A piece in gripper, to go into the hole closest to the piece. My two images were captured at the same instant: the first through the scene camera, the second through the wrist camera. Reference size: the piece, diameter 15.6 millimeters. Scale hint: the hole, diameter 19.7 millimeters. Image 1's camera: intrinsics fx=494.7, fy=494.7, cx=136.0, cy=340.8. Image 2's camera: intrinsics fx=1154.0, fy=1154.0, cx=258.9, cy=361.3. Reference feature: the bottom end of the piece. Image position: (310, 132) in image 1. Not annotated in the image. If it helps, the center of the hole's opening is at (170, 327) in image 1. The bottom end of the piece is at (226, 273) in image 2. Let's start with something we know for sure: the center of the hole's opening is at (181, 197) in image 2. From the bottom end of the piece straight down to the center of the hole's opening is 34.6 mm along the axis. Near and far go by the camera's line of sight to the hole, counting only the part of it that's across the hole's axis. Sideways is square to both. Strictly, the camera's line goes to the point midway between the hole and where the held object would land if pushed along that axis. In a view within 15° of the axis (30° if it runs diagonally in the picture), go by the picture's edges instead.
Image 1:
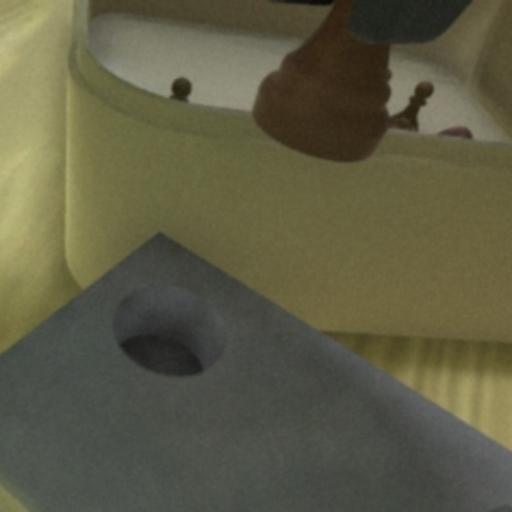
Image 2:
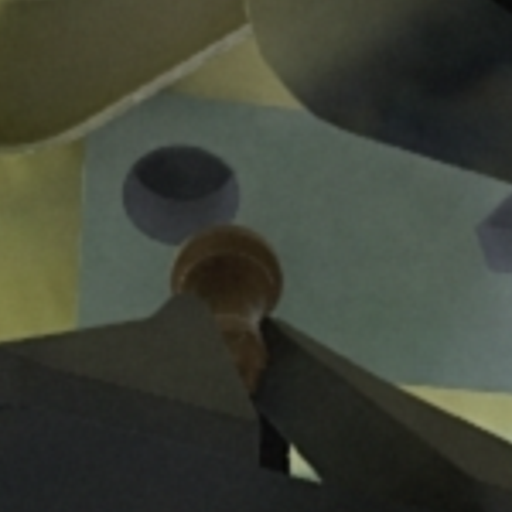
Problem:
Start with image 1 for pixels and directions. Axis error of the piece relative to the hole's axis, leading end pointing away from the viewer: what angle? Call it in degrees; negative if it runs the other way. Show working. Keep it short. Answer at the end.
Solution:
If it were straight, the piece would be seen about 65° from end-on
It's seen about 72° from end-on
Its tail end leans 72 - 65 = 7° away from the viewer, so its leading end points toward the viewer
Answer: -7
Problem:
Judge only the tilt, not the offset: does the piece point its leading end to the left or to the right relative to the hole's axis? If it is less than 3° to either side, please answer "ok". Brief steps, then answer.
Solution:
Leading end at (310, 132)
10 mm back along its center line: (352, 41)
If it were straight, that would be at (350, 44)
The difference has a component of 1.3 px to the right
At about 9.55 px/mm, that's 1.3 / 9.55 = 0.1 mm
Its tail end leans asin(0.1 / 10) = 1° that way, so its leading end points to the left
Answer: ok
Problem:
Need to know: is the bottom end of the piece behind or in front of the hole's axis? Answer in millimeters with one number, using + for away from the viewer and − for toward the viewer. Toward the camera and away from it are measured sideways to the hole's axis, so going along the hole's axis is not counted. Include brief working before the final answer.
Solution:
Image 1: leading end at (310, 132), hole at (170, 327)
Image 2: leading end at (226, 273), hole at (181, 197)
Let g be the gap along the axis, d the offset away from image 1's camera, and s the offset to the right in image 1
s ≈ 8.7 mm
In image 1 it looks 27.7 mm out along the axis: 0.65 g + 0.76 d - 0.06 s = 27.7
In image 2 it looks 10.1 mm out along the axis: 0.53 g - 0.82 d - 0.2 s = 10.1
Solving: g = 34.3 mm, d = 7.8 mm
Answer: +7.8
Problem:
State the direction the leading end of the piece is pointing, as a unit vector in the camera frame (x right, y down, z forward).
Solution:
[-0.19, 0.68, 0.70]
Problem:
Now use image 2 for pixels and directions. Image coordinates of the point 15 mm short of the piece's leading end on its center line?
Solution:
(226, 328)
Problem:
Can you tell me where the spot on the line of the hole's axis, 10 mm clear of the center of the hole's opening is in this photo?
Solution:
(180, 230)
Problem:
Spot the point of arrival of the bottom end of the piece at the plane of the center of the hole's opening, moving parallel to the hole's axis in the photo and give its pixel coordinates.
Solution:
(224, 148)
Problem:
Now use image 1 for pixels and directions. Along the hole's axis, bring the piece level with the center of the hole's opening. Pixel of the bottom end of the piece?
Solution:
(229, 314)
